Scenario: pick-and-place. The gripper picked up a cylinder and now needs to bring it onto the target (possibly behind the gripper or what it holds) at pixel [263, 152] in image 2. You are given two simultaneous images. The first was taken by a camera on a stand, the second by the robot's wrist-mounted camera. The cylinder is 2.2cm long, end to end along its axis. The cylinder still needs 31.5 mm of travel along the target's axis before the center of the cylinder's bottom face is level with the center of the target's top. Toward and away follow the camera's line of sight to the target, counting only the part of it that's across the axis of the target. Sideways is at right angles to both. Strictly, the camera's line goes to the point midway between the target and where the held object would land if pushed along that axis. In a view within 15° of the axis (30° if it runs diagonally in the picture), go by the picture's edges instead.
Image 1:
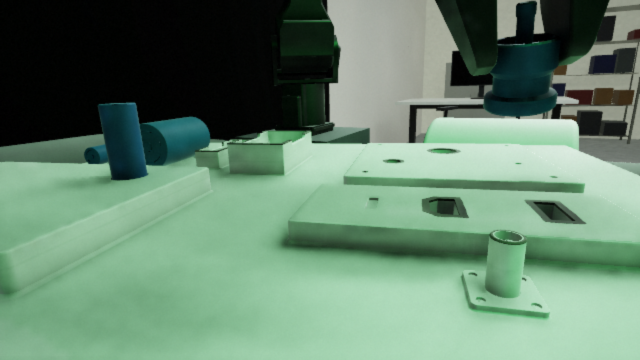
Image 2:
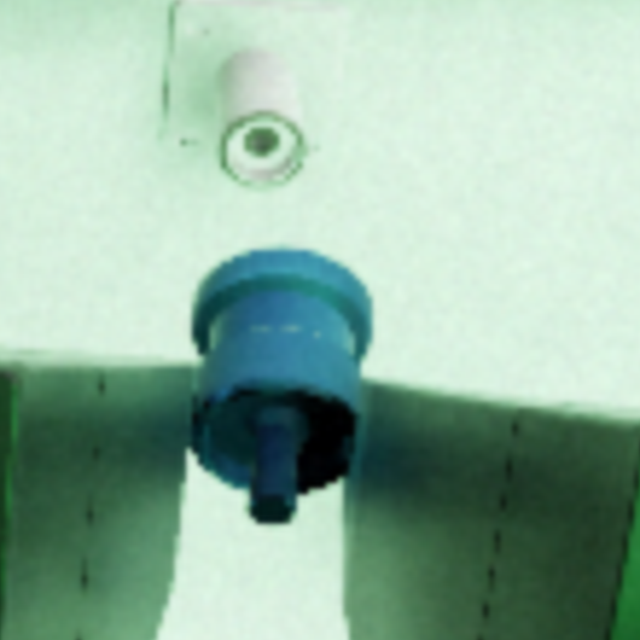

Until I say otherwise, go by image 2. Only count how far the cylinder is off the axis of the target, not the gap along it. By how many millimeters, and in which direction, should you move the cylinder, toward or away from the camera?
2 mm away from the camera
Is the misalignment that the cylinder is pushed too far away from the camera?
No
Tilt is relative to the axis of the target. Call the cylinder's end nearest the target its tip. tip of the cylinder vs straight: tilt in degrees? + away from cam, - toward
-12°
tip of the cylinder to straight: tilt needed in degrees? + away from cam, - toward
+12°
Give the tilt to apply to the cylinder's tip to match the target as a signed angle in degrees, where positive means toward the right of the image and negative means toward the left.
-7°
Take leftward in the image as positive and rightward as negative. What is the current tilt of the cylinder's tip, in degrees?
-7°
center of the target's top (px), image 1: [508, 235]
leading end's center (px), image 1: [518, 107]
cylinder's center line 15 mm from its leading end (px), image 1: [524, 38]
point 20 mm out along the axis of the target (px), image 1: [516, 157]
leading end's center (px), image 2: [283, 307]
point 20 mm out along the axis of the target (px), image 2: [277, 257]
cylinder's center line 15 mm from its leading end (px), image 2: [275, 443]
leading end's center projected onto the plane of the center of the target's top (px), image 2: [260, 135]
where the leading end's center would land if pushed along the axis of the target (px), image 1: [504, 232]
